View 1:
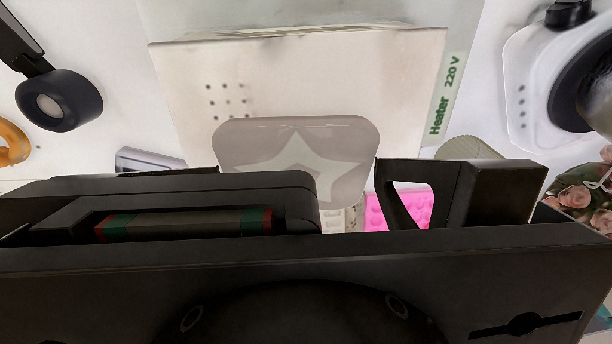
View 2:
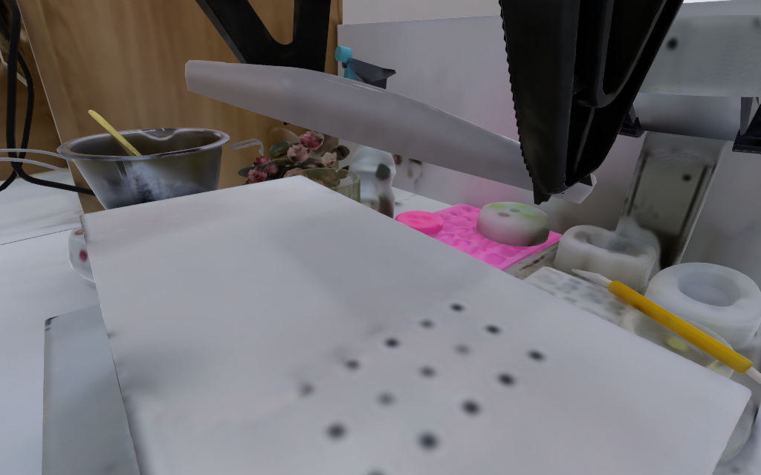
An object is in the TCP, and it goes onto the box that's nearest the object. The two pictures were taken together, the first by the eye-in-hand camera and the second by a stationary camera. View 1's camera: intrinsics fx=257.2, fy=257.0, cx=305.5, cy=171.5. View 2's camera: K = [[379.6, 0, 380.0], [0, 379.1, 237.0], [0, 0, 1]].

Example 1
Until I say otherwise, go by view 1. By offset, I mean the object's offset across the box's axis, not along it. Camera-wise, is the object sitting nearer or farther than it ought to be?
farther

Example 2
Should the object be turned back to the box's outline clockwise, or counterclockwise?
counterclockwise

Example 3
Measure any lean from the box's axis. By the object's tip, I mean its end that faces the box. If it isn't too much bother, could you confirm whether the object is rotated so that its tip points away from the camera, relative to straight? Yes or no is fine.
No

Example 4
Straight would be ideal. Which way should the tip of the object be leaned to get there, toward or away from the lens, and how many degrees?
Away from the lens, 18.3°

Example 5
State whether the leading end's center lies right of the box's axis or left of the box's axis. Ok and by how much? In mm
4 mm left

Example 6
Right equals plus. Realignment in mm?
4 mm

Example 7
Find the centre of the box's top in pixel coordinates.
[302, 111]

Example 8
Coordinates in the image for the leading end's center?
[297, 167]

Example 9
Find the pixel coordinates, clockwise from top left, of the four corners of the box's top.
[143, 42], [451, 26], [418, 162], [191, 175]

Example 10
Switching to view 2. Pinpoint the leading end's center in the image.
[381, 146]

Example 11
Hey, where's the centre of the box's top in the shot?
[302, 272]

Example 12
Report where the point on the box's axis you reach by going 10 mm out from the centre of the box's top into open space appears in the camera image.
[299, 235]

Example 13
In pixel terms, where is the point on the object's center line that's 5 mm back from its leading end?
[386, 124]

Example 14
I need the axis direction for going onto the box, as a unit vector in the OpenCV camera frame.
[-0.02, 0.90, 0.43]

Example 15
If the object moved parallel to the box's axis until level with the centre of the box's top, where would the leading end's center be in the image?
[379, 255]

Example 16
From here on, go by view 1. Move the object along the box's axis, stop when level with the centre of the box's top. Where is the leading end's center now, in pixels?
[296, 142]

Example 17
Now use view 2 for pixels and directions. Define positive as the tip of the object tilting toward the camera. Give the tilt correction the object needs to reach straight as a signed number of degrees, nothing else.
-9.5
